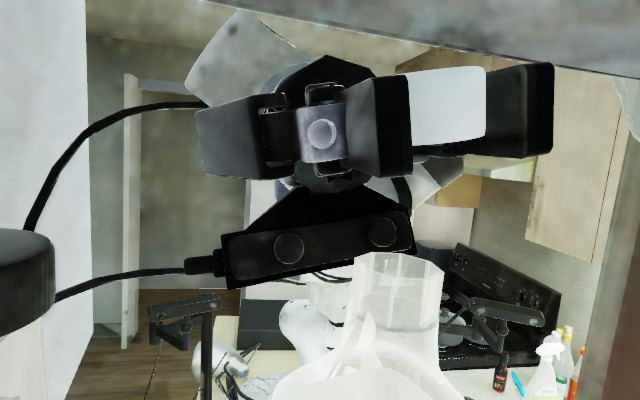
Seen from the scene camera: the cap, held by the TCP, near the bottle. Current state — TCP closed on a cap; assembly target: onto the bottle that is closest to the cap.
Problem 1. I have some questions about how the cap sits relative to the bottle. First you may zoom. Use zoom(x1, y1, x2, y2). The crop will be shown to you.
zoom(300, 70, 630, 400)
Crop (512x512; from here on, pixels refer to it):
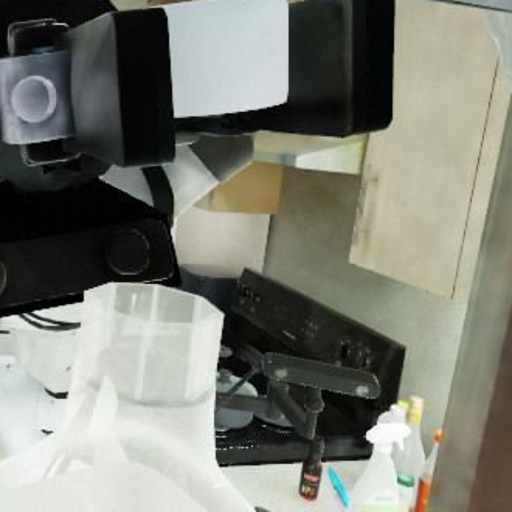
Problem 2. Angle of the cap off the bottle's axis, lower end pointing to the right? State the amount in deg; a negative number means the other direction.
9
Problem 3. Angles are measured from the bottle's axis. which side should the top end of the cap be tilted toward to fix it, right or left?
right
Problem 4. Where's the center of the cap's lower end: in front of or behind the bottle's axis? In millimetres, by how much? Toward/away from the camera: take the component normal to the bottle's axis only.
Behind, 3.4 mm
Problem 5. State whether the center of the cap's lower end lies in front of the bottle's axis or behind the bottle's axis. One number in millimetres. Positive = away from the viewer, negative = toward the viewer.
3.4
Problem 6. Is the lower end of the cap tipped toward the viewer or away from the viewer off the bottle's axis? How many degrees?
Away, 8°
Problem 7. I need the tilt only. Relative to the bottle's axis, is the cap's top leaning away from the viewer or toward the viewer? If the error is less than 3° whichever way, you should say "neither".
Toward
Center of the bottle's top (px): [152, 302]
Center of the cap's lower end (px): [194, 105]
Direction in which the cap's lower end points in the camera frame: [0.11, 0.96, 0.24]
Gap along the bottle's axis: 35.9 mm
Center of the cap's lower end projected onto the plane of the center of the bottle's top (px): [170, 299]
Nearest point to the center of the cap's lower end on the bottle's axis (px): [175, 103]
